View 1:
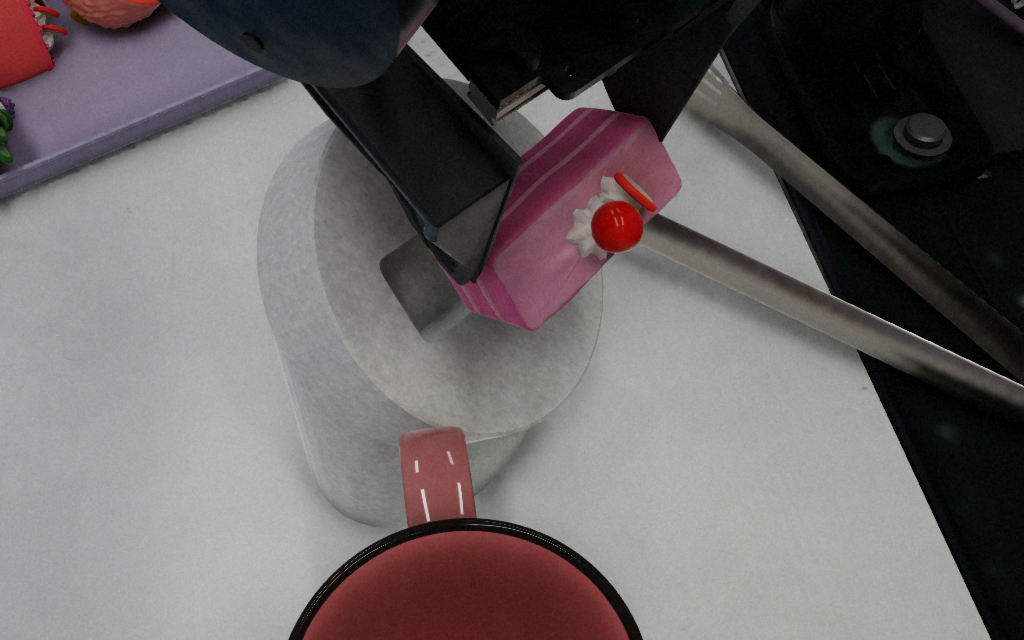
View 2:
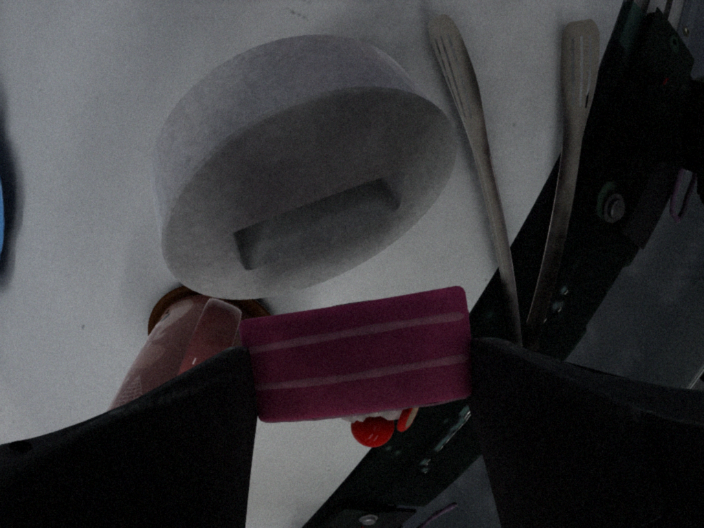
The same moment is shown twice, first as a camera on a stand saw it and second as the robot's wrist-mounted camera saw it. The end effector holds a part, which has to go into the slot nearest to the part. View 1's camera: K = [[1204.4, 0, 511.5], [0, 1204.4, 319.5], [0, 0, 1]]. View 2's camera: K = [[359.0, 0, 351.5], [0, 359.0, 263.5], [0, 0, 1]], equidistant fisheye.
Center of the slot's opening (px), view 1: x=471, y=253
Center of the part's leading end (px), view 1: x=525, y=205
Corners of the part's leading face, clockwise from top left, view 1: x=420, y=240, x=578, y=98, x=617, y=171, x=468, y=313
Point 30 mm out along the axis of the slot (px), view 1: x=532, y=229
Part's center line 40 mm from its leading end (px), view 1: x=610, y=219
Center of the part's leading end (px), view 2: x=354, y=302
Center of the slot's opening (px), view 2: x=322, y=221
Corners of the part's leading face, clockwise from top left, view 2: x=236, y=316, x=468, y=282, x=451, y=289, x=266, y=316
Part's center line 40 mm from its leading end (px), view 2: x=372, y=424
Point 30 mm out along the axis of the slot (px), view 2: x=356, y=289
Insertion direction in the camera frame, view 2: [-0.42, -0.83, 0.37]
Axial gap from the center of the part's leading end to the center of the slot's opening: 36.5 mm
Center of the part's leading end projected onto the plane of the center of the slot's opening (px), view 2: x=311, y=213
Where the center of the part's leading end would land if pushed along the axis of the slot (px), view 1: x=451, y=236
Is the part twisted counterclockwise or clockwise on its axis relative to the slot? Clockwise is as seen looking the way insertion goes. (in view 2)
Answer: Counterclockwise
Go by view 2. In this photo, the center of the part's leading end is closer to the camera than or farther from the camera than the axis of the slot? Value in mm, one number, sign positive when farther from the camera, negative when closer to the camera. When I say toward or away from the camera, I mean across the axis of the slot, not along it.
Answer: -8.7
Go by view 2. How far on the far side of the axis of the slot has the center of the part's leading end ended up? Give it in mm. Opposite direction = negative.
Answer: -8.7
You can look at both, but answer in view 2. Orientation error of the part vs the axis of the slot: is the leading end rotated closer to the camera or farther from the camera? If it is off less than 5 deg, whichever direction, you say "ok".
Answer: Closer
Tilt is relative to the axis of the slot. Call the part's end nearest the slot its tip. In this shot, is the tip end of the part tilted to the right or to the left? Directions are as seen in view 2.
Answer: It's tilted to the right.
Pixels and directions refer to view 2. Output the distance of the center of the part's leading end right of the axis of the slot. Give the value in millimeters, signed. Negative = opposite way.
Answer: -2.3
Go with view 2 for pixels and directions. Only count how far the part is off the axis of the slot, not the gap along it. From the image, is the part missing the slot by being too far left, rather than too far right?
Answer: Yes
